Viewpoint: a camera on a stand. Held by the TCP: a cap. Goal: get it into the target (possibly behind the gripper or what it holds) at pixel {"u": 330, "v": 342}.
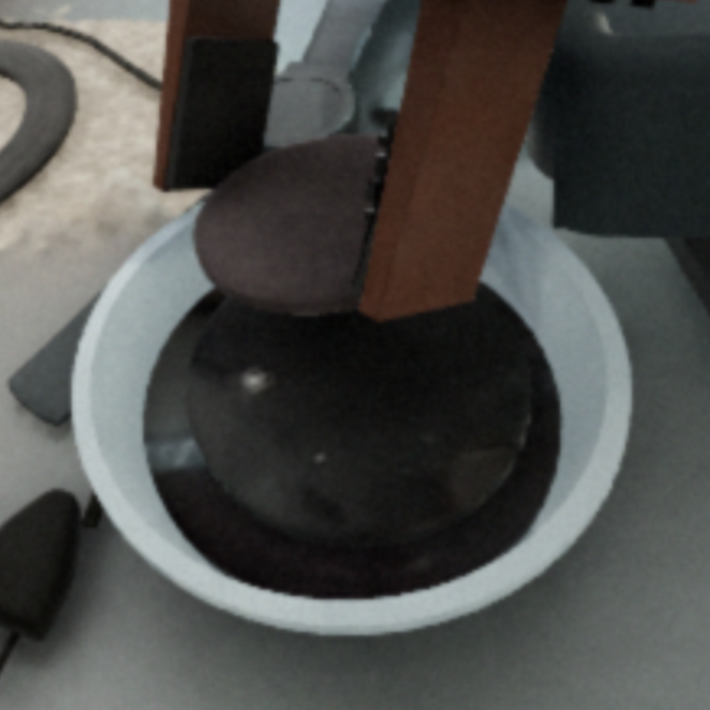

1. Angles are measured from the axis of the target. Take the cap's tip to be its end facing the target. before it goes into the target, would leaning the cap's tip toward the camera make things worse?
yes
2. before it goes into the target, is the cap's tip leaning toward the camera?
yes
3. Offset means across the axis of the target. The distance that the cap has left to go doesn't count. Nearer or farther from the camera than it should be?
farther
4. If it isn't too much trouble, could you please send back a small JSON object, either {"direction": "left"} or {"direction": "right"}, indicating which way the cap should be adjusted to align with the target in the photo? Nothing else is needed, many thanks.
{"direction": "left"}
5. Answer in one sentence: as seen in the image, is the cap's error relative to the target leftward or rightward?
Its error is rightward.
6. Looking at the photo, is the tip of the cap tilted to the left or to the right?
To the right.
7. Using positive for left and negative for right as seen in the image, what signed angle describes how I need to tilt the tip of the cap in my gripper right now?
3.3°
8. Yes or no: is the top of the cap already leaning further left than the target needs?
yes
